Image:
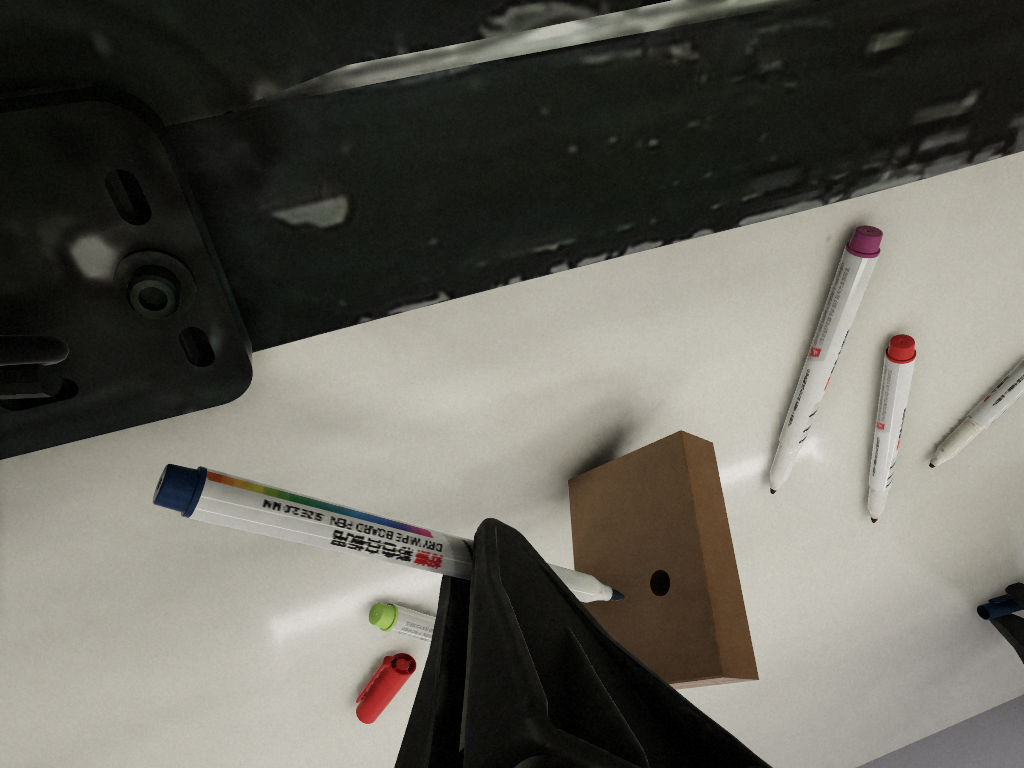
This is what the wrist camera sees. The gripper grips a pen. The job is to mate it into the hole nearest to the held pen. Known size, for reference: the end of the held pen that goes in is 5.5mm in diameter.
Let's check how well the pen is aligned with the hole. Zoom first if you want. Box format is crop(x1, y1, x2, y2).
crop(540, 530, 700, 690)
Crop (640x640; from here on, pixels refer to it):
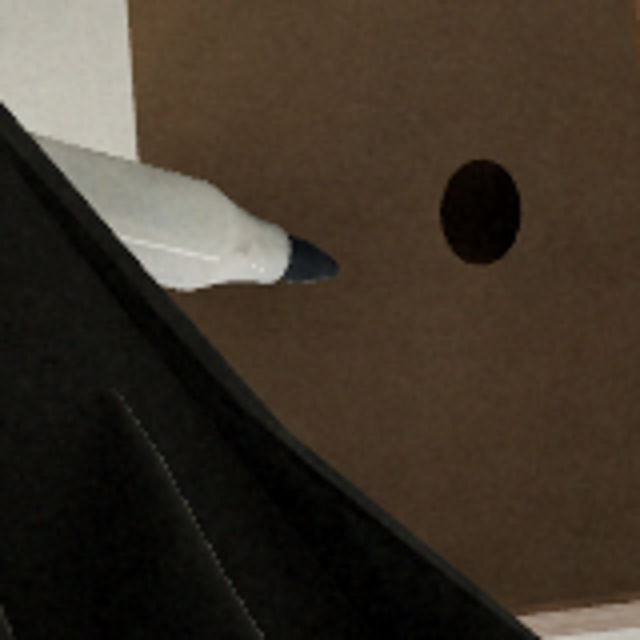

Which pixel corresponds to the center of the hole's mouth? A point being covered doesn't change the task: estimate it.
[480, 212]

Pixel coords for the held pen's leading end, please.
[335, 269]

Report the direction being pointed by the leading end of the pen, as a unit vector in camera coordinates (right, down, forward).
[0.80, 0.34, 0.50]

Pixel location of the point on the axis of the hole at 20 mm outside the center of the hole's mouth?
[309, 180]

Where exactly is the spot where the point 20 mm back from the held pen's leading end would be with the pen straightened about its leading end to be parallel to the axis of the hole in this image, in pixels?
[149, 239]

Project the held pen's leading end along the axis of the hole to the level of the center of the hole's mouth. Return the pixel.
[455, 289]

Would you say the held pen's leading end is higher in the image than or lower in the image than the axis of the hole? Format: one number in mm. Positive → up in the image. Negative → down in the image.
-6.3

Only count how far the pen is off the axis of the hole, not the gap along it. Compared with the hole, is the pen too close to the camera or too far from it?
Too far

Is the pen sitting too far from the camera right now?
Yes

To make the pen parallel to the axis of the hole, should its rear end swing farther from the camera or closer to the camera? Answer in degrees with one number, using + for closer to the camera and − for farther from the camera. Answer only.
3

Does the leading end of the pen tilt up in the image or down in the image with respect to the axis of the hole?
Down

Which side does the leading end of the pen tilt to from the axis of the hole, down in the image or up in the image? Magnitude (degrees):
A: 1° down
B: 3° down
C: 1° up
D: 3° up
B

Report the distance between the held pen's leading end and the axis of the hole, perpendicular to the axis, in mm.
6.5 mm
